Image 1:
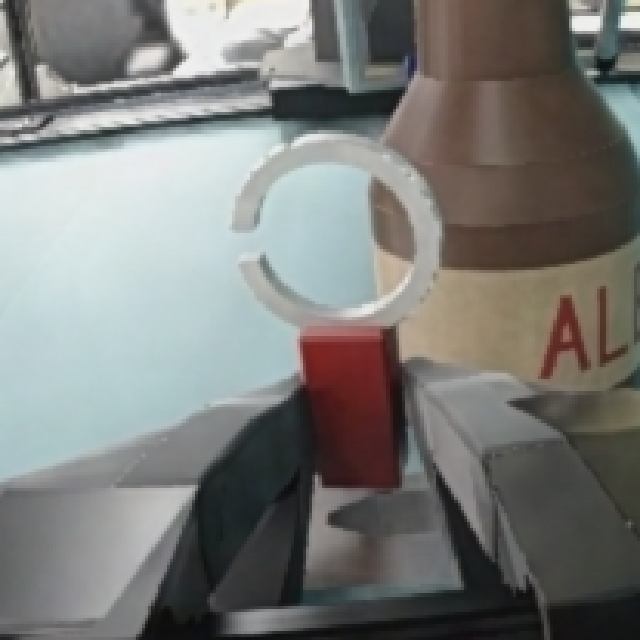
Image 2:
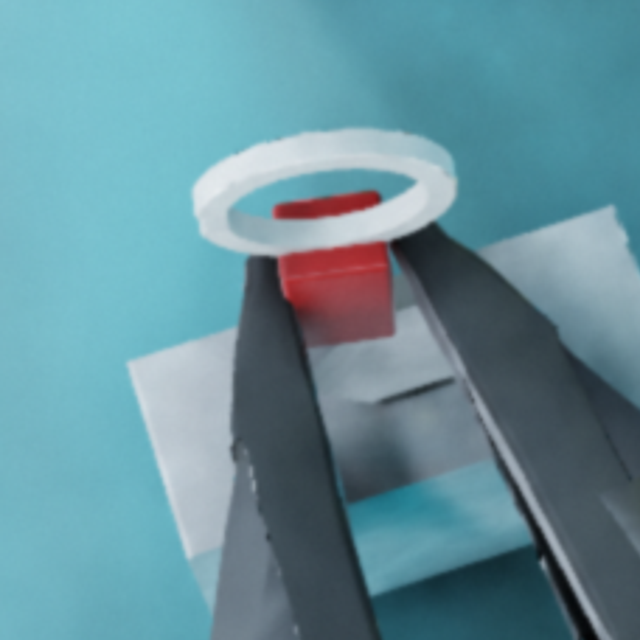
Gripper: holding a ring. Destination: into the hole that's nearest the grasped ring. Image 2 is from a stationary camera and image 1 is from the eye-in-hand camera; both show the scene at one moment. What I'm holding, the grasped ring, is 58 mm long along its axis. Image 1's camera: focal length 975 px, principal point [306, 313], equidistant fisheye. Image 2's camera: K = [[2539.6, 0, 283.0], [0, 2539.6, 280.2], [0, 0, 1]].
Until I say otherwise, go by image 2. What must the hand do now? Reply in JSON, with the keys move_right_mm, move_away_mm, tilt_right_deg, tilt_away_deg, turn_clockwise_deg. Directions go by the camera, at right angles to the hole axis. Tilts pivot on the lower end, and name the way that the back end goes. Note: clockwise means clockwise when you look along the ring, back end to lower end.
{"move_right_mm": 9.4, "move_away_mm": -6.3, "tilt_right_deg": 0, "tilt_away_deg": 2, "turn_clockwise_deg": 0}
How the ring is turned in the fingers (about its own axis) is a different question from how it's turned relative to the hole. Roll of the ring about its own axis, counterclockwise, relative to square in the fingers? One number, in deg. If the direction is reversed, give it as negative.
-12
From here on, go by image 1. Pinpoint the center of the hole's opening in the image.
[415, 511]
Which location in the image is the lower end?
[365, 473]
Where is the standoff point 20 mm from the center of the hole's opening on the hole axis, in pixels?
[406, 403]
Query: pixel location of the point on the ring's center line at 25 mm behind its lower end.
[348, 340]
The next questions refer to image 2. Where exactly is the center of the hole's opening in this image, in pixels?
[417, 349]
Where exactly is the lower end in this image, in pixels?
[342, 307]
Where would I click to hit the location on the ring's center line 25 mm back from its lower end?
[332, 243]
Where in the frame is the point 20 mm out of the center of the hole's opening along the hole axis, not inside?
[413, 298]
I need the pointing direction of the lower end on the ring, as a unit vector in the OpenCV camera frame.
[0.07, 0.33, 0.94]
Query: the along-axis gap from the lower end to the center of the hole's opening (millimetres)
2.8 mm
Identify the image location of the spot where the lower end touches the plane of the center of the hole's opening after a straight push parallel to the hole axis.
[343, 314]
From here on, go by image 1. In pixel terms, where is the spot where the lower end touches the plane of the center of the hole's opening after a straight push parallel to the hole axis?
[366, 487]
